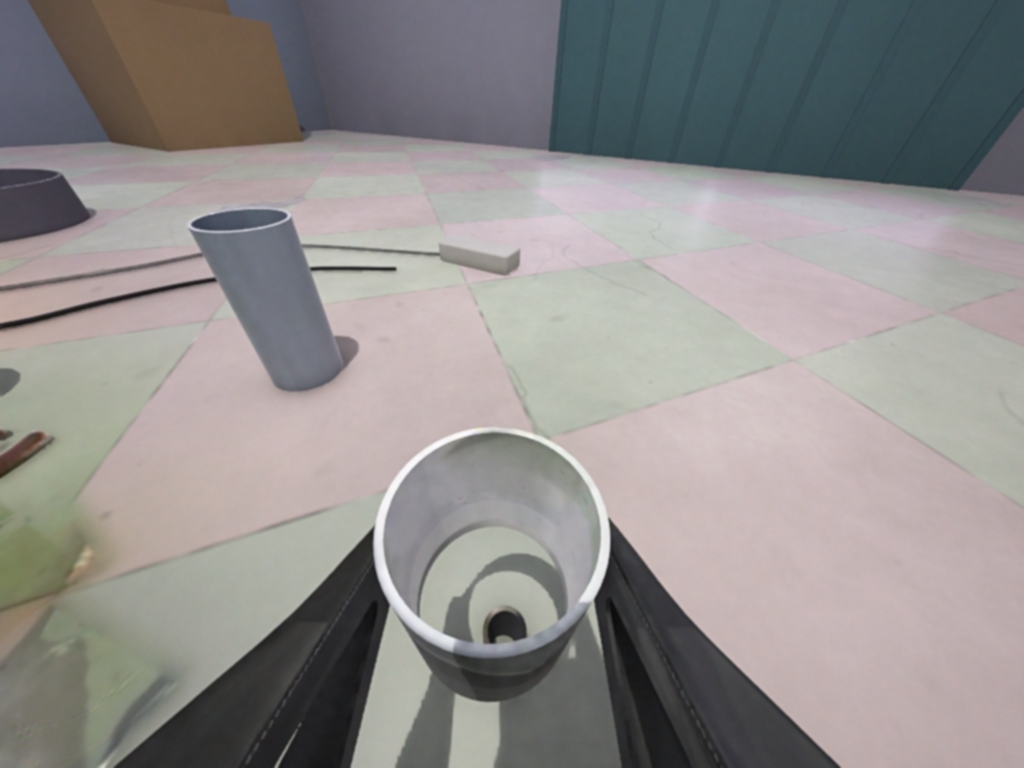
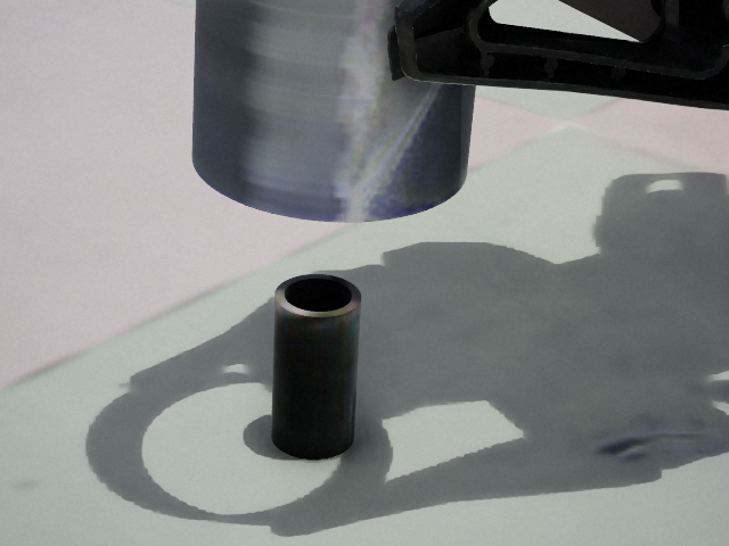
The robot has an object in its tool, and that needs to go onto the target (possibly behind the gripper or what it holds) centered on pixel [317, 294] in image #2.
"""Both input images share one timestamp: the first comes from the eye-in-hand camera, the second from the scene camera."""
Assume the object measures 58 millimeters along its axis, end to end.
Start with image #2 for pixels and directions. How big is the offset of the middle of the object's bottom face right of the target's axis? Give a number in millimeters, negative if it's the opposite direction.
1

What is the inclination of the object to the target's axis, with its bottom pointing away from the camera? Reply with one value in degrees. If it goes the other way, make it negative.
-1

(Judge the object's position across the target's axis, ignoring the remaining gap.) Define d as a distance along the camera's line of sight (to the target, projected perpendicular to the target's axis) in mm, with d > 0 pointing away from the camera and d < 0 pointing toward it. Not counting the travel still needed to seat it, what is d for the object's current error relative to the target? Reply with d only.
-5

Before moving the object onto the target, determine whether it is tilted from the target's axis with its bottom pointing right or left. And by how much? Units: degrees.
1 degree left

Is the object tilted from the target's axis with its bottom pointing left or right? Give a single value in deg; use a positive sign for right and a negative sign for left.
-1
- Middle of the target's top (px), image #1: (504, 630)
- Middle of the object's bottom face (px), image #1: (493, 596)
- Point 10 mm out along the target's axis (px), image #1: (505, 622)
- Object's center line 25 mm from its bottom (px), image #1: (493, 568)
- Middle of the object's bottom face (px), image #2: (329, 162)
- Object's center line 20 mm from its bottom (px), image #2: (335, 66)
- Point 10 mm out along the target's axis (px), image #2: (319, 251)
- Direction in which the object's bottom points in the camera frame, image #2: [-0.07, 0.88, 0.47]
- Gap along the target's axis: 33 mm
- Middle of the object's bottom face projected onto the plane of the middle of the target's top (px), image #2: (323, 305)
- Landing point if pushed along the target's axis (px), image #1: (493, 626)

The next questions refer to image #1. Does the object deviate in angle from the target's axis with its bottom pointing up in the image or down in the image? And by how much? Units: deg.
1 degree up

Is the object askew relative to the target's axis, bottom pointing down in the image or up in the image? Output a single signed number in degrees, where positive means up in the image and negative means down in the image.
1
